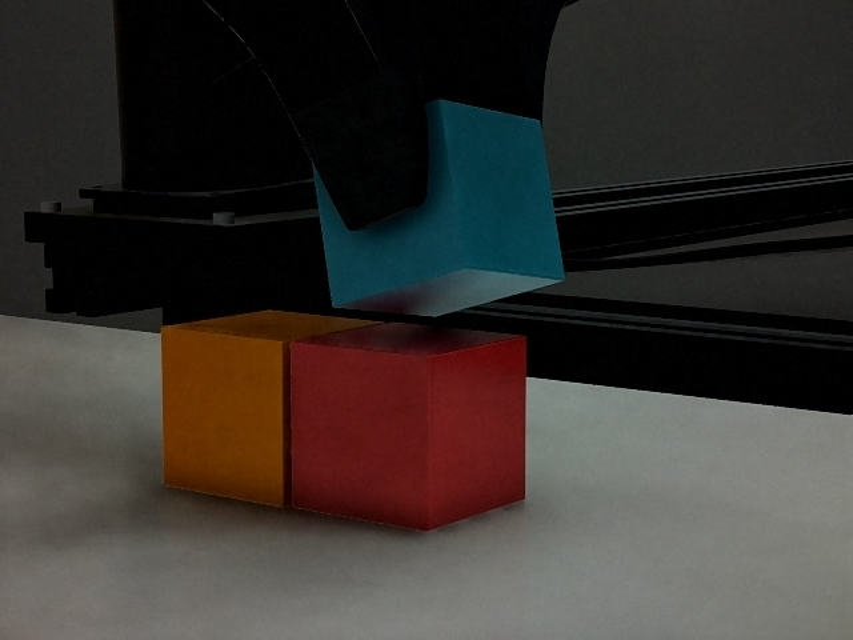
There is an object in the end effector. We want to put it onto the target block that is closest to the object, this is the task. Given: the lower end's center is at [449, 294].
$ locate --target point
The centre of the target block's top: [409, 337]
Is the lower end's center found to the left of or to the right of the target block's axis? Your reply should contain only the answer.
Right
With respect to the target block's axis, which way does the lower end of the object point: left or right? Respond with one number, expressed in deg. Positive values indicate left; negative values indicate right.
-8
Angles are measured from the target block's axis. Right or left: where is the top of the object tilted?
left
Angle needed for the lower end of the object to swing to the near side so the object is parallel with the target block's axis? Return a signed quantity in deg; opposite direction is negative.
-18
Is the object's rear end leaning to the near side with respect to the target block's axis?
No
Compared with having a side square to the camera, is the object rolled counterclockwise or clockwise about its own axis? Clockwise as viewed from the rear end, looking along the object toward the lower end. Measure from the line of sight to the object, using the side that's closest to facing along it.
Clockwise
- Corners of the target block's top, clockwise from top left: [287, 340], [394, 321], [529, 335], [427, 356]
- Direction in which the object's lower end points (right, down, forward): [0.14, 0.97, -0.17]
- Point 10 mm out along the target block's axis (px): [409, 295]
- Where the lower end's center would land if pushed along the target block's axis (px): [449, 336]
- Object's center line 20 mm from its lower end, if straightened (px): [449, 209]
